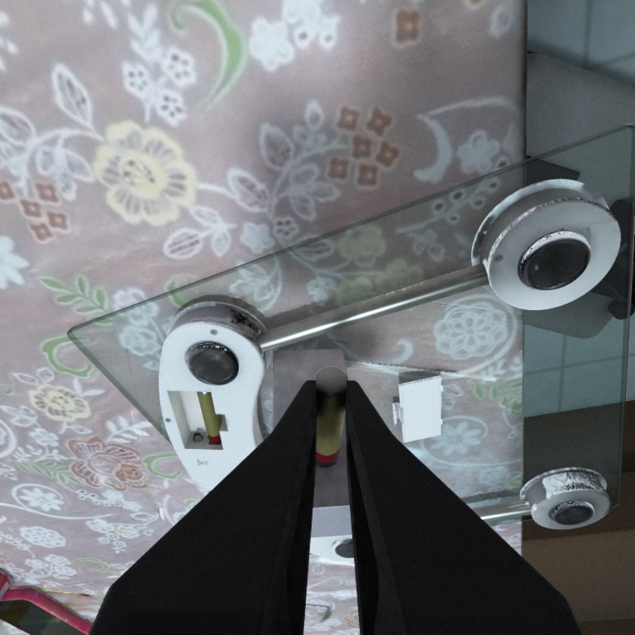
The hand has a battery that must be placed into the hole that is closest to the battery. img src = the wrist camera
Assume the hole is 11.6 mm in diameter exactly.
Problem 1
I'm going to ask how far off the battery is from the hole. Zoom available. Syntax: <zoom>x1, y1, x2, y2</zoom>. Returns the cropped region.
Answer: <zoom>260, 380, 410, 530</zoom>
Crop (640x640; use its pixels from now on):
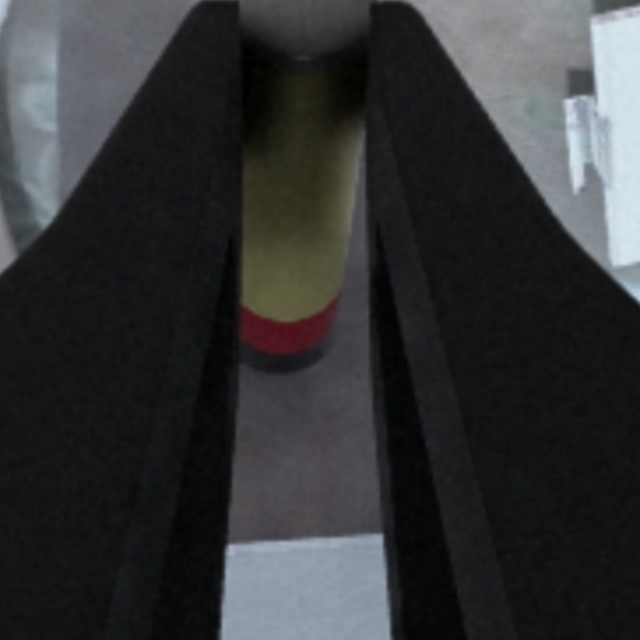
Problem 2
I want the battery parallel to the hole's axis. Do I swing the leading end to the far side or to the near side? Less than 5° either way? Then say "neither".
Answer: Near side
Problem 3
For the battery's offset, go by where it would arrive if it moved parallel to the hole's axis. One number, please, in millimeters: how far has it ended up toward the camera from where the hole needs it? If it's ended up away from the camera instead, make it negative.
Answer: +2.3 mm
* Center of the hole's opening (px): [275, 316]
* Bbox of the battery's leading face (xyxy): [226, 258, 334, 360]
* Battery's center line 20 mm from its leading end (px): [290, 184]
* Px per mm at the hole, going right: 11.1
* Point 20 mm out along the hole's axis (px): [287, 168]
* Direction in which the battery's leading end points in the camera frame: [-0.03, 0.72, 0.69]
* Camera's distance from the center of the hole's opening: 15.8 cm
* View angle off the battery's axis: 27°
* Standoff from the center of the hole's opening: 0.44 cm
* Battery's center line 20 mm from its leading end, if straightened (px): [293, 154]
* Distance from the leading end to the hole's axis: 0.23 cm
